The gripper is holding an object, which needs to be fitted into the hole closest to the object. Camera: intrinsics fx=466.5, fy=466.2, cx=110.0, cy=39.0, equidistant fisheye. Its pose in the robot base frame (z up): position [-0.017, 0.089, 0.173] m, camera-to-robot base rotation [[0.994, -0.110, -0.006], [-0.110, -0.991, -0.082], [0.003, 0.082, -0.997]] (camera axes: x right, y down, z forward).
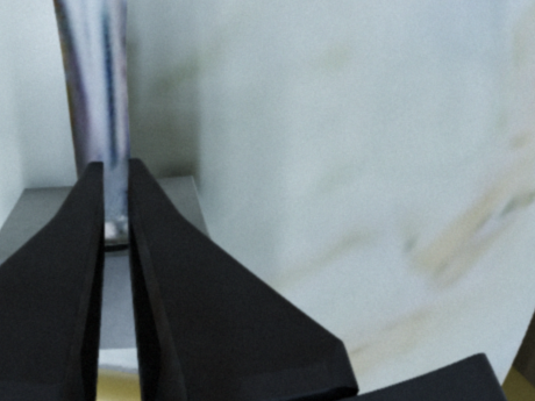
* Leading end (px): x=111, y=246
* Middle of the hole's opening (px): x=112, y=246
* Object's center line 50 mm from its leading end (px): x=97, y=85
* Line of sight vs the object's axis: 45.2 degrees
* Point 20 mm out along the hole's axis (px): x=105, y=185
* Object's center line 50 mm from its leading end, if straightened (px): x=89, y=70
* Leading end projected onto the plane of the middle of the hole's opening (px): x=112, y=255
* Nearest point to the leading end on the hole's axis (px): x=111, y=238

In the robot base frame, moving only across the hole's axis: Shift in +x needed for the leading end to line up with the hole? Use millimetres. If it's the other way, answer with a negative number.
0.1

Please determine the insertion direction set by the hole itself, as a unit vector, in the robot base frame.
[0.00, -1.00, 0.00]

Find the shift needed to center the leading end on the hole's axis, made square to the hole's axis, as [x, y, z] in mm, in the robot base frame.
[0.1, 0.0, -4.7]

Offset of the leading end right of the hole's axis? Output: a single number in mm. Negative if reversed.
-0.4

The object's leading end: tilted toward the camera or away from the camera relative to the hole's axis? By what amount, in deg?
Away, 14.9 degrees

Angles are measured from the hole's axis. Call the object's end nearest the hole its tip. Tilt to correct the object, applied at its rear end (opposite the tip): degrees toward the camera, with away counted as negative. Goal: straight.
-14.9°

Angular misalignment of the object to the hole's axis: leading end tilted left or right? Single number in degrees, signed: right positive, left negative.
-1.5

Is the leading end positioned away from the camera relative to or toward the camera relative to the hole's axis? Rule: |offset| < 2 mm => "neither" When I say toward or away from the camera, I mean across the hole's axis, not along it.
Toward
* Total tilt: 15.0 degrees
